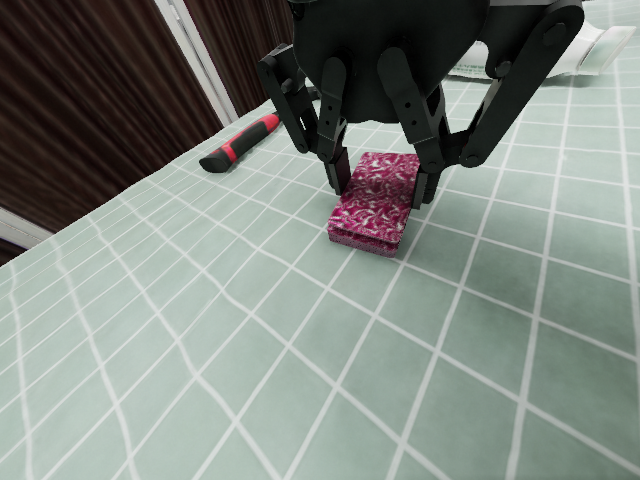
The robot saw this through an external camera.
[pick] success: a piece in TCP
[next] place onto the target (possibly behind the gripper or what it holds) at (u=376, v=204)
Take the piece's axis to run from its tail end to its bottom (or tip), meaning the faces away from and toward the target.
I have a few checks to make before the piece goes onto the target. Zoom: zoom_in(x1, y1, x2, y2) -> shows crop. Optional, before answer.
zoom_in(270, 130, 460, 320)
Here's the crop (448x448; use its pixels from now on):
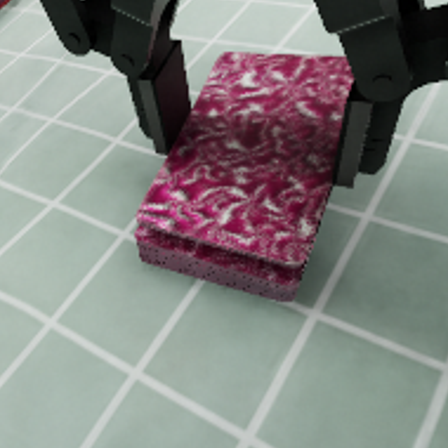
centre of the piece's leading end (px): (254, 147)
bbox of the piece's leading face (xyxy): [156, 59, 357, 265]
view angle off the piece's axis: 41°
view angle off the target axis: 47°
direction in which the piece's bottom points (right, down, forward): [0.28, 0.47, 0.84]
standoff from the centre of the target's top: 11.2 mm
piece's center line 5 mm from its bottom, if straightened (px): (255, 136)
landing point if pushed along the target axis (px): (254, 170)
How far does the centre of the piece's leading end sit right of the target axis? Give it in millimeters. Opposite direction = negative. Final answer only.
1.2
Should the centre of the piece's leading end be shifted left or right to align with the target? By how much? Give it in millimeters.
1.2 mm left
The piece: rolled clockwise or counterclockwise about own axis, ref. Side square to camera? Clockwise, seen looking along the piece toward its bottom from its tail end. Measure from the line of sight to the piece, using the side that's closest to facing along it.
clockwise
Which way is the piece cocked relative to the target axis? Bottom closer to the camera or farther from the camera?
farther
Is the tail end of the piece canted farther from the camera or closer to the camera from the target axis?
closer
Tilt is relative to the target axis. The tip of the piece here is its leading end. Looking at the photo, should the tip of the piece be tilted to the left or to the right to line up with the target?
To the left.
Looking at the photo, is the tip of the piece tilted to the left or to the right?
To the right.
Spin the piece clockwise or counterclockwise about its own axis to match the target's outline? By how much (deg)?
0°
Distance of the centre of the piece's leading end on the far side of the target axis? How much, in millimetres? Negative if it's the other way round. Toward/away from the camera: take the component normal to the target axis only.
2.6
